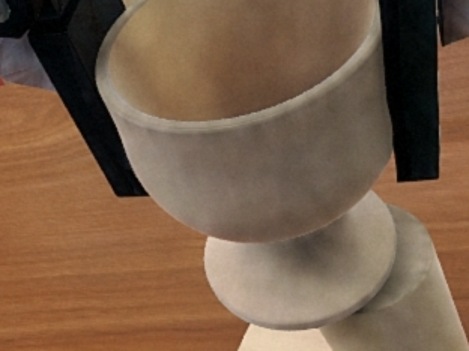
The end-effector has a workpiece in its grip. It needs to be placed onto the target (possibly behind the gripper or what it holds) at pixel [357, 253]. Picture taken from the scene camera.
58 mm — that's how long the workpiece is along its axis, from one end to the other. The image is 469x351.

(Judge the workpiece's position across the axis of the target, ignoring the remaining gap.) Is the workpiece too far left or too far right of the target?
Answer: left
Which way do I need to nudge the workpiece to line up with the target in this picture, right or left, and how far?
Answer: Right, 11.9 mm
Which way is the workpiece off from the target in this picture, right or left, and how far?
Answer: Left, 11.9 mm
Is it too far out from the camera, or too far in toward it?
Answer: Too far out from the camera, 2.7 mm.
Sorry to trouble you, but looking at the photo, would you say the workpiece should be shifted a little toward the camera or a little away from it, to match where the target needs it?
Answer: toward
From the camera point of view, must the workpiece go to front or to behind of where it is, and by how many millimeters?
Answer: To front, 2.7 mm
